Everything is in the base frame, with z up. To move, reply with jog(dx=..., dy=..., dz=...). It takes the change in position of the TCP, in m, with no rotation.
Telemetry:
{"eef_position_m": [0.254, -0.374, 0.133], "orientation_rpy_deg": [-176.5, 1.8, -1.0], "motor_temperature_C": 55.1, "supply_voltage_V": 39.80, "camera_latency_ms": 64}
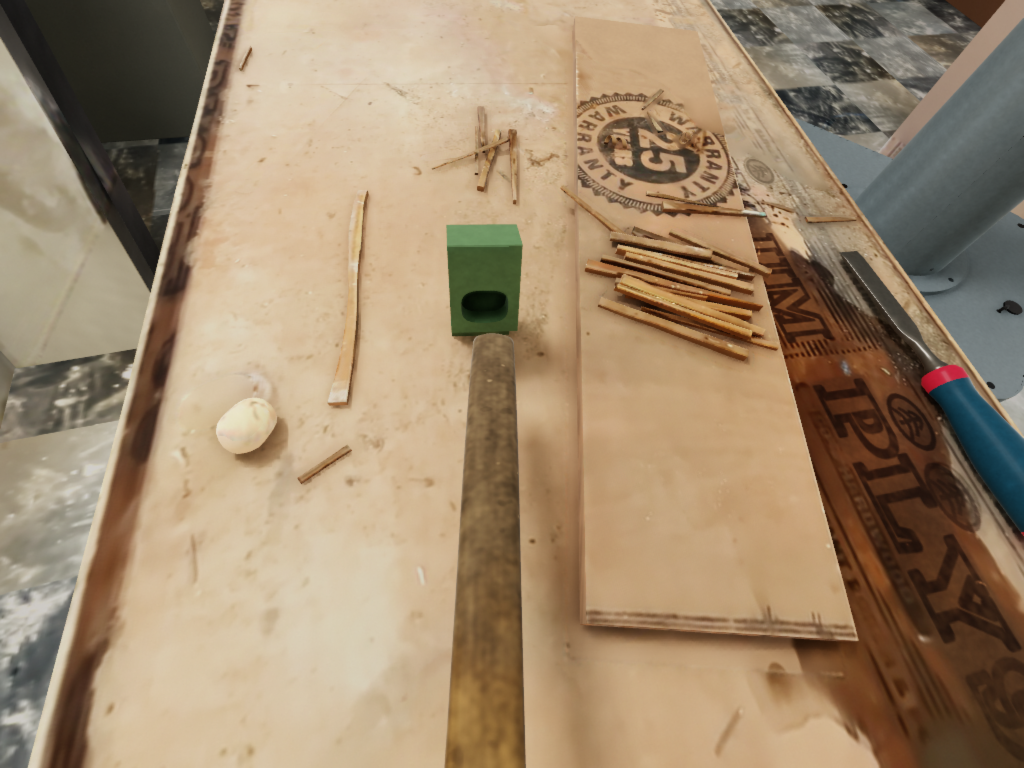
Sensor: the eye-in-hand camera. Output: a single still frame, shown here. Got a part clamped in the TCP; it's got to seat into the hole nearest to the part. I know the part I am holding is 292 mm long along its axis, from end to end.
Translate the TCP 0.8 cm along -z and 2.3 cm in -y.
jog(dx=0.000, dy=-0.023, dz=-0.008)
